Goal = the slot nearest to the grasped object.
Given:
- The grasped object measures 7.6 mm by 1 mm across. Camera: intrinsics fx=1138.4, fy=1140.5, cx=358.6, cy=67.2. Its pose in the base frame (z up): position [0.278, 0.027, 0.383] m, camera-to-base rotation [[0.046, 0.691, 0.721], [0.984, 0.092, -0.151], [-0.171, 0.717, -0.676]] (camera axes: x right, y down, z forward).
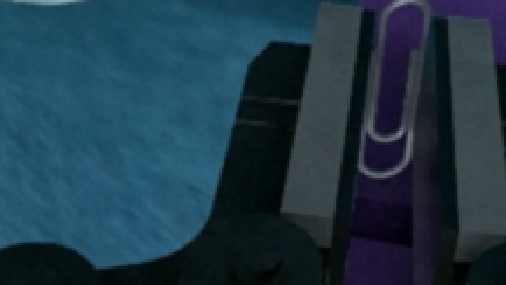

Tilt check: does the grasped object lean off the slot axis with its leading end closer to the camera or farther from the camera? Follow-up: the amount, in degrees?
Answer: 11 degrees closer
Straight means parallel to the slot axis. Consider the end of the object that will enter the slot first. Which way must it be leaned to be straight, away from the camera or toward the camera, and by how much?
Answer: Away from the camera, 11°
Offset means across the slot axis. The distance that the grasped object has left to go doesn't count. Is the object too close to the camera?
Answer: No.
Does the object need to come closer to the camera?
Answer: Yes.
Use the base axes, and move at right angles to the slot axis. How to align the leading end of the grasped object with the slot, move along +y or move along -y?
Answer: +y
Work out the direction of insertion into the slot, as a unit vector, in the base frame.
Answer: [0.99, -0.11, 0.00]
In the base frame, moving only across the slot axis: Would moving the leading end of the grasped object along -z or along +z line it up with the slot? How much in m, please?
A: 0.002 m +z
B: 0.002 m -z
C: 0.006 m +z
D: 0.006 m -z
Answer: C
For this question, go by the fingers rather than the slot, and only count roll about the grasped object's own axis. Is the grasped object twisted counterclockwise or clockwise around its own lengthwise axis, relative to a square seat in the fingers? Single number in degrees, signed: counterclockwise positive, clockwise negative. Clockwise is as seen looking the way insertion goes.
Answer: 15
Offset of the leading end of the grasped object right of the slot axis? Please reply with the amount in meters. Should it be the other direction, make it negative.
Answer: -0.002
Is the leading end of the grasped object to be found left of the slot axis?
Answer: yes
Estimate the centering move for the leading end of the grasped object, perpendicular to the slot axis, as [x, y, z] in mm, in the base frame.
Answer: [0.3, 2.7, 6.5]
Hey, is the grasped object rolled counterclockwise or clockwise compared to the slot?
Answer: counterclockwise
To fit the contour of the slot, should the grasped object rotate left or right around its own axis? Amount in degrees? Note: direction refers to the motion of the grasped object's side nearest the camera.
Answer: 20 degrees left
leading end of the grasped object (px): (381, 176)
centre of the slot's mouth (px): (393, 223)
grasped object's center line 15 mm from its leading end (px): (393, 88)
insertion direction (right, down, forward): [-0.06, 0.68, 0.73]
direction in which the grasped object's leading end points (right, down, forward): [-0.09, 0.80, 0.59]
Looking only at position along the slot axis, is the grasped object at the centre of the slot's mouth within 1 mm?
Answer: yes
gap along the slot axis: 0.001 m
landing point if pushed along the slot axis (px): (380, 180)
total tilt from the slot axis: 11 degrees
